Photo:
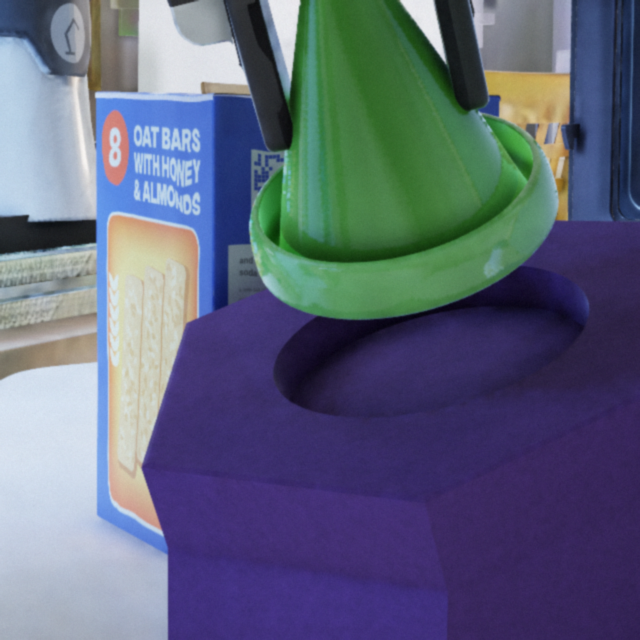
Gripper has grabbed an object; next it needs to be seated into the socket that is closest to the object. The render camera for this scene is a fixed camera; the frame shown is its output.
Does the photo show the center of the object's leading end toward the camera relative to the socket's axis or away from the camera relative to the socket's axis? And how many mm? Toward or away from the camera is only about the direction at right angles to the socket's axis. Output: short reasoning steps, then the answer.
Leading end at [407, 231], socket at [429, 336]
Gap along the axis ≈ 27.3 mm
Pushed straight in, it lands at [433, 336]
Its miss has a component of 1.9 px toward the camera
Scale that way ≈ 1.79 px/mm
Offset = 1.9 / 1.79 = 1.1 mm
So: toward, 1.1 mm
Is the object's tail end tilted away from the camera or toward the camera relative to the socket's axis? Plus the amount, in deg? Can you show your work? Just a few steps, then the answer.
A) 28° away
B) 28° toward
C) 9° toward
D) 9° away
If it were straight, the object would be seen about 68° from end-on
It's seen about 59° from end-on
Its tail end leans 68 - 59 = 9° toward the camera, so its leading end points away from the camera
So: C
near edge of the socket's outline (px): [446, 407]
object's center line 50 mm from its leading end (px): [355, 37]
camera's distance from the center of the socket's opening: 43.0 cm
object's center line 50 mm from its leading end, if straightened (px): [356, 24]
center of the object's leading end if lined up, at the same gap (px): [402, 231]
